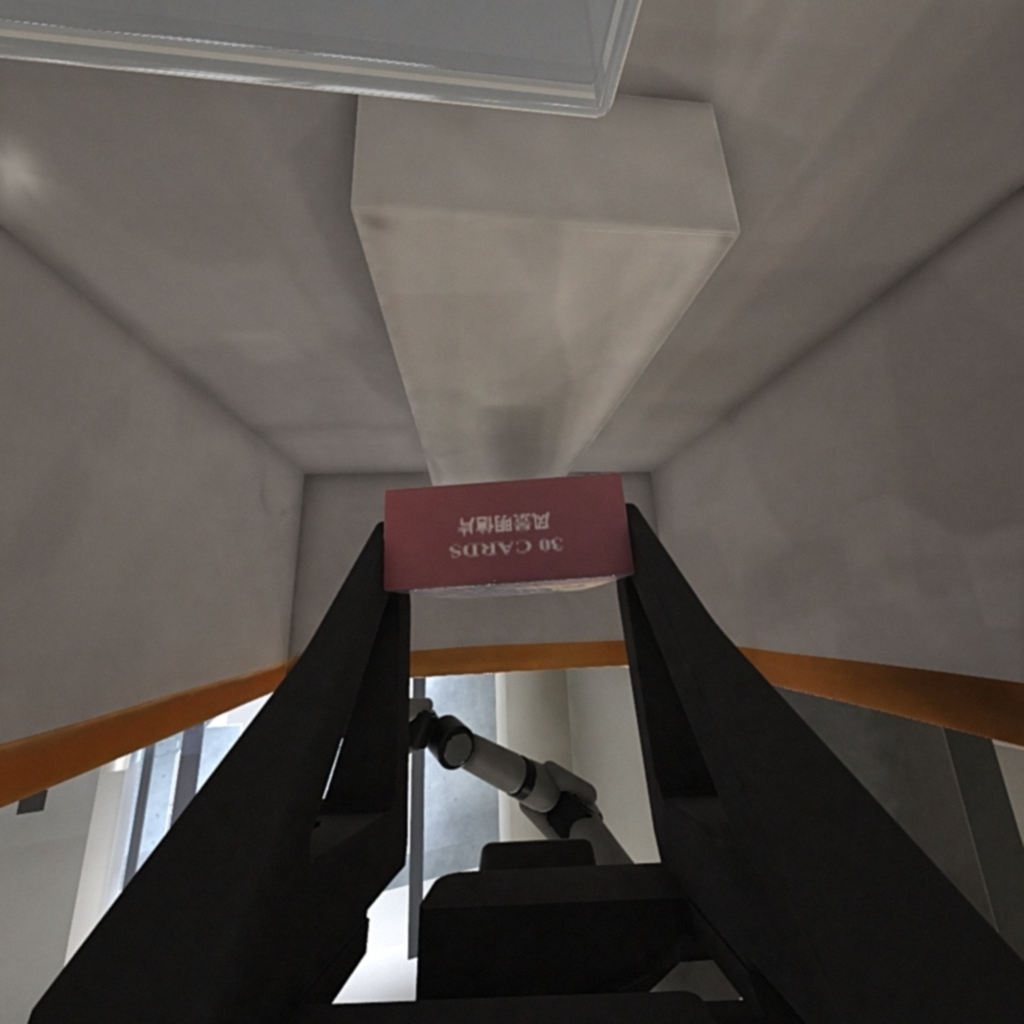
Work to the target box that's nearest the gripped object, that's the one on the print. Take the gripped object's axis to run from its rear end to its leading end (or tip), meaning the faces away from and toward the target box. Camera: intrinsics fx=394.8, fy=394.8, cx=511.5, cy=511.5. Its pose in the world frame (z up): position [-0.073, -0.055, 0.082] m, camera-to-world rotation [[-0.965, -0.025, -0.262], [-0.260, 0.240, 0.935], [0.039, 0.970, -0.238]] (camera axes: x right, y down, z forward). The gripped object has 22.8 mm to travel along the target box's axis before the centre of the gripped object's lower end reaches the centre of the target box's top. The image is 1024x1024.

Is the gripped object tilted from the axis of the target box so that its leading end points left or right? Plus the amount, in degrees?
left, 1°
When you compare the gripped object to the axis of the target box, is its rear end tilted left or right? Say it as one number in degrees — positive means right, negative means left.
1
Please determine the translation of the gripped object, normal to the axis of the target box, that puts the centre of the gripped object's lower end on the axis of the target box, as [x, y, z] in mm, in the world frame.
[2.1, -9.5, 0.0]
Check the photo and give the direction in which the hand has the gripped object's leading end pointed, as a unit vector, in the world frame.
[0.02, 0.01, -1.00]
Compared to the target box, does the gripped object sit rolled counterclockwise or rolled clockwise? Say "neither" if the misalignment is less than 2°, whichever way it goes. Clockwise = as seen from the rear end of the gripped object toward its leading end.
counterclockwise
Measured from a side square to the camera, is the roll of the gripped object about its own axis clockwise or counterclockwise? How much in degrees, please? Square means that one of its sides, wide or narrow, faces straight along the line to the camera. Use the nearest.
counterclockwise, 2°
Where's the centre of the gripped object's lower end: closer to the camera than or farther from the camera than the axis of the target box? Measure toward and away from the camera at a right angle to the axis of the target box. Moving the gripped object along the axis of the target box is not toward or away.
farther
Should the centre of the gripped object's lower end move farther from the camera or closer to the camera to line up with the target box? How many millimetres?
closer, 9.7 mm
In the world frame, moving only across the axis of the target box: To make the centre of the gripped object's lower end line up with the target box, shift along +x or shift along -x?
+x
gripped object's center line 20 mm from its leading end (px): (513, 581)
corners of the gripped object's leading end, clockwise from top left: (383, 486), (621, 469), (576, 535), (451, 544)
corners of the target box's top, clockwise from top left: (344, 202), (749, 230), (549, 502), (437, 503)
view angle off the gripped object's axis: 77°
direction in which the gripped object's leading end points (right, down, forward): [-0.06, -0.97, 0.24]
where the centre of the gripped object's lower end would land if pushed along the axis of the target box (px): (507, 453)
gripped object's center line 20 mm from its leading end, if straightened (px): (512, 581)
